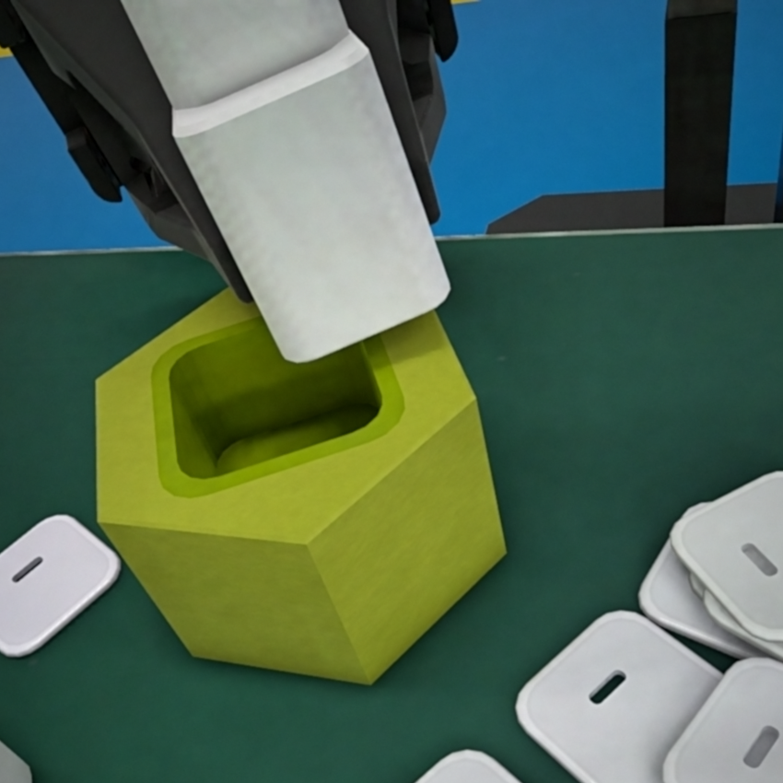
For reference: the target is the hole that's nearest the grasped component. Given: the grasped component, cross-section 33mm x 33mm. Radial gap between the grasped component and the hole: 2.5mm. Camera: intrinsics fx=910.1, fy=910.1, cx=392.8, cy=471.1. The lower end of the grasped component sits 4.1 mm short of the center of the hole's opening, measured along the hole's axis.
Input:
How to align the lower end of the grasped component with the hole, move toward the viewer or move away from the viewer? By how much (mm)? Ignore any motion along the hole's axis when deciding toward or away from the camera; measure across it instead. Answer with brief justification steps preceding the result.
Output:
Leading end at (357, 299), hole at (270, 386)
Gap along the axis ≈ 4.1 mm
Pushed straight in, it lands at (362, 316)
Its miss has a component of 35.5 px away from the viewer
Scale that way ≈ 3.23 px/mm
Offset = 35.5 / 3.23 = 11.0 mm
So: toward, 11.0 mm

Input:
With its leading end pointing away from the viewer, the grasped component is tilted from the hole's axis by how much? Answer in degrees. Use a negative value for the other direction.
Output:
-10

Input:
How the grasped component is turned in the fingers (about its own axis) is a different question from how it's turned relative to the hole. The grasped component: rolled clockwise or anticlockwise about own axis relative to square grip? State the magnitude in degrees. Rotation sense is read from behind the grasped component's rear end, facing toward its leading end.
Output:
clockwise, 1°

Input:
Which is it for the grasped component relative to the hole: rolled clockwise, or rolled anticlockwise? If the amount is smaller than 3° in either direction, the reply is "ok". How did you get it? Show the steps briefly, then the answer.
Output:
Across its leading end, its midline runs from (278, 333) to (436, 265)
Matched to the hole, that would run from (278, 332) to (437, 266)
So it's rolled about 1° anticlockwise
So: ok
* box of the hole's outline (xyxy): [166, 298, 390, 489]
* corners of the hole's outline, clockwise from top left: (166, 357), (347, 298), (390, 420), (179, 489)
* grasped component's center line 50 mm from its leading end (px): (245, 33)
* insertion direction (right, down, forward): [0.21, 0.66, 0.72]
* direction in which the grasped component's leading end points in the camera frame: [0.33, 0.74, 0.59]
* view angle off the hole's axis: 51°
